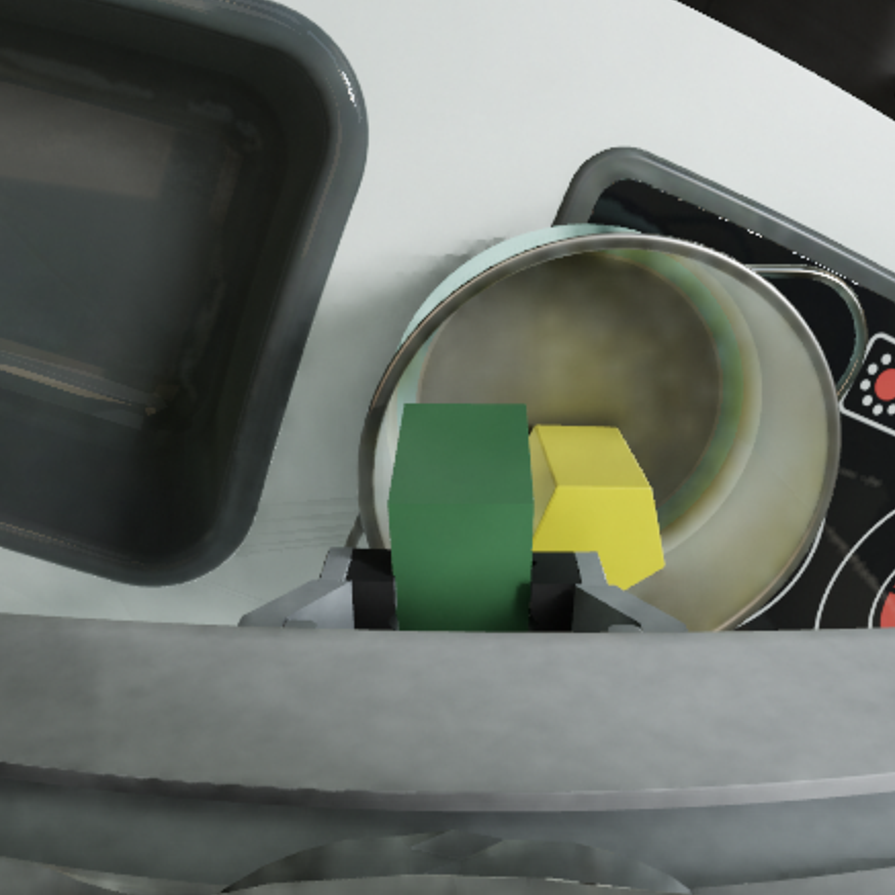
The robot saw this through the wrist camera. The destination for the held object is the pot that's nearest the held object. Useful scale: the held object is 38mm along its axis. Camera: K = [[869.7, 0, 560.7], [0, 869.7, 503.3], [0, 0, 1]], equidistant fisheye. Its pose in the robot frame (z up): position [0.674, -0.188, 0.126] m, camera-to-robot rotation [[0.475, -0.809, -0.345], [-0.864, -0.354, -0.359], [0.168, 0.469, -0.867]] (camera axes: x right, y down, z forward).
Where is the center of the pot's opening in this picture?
(612, 484)

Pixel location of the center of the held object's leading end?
(465, 476)

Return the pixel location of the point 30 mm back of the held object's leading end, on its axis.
(462, 559)

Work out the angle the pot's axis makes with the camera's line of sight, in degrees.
30°

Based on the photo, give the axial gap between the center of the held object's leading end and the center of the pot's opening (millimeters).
4.9 mm

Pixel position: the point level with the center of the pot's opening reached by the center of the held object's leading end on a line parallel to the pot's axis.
(463, 467)

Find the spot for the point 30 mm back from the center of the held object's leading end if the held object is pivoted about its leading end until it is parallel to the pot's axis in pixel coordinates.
(476, 544)

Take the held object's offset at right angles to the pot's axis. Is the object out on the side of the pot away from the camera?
No

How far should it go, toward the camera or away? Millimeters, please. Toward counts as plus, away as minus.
-16.7 mm

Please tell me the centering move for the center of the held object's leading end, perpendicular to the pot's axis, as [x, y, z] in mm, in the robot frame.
[10.3, -34.3, 0.0]

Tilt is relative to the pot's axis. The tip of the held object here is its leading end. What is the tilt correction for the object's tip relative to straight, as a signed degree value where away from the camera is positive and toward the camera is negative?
+5°

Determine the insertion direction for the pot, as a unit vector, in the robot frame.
[0.00, 0.00, -1.00]

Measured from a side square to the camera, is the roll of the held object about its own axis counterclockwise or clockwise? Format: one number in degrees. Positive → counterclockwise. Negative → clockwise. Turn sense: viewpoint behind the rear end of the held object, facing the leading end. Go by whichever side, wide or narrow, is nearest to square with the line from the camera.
2

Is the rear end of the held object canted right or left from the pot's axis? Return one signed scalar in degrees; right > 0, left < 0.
-7

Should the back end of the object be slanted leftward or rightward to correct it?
It should be slanted rightward.

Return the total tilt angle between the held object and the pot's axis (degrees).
8°
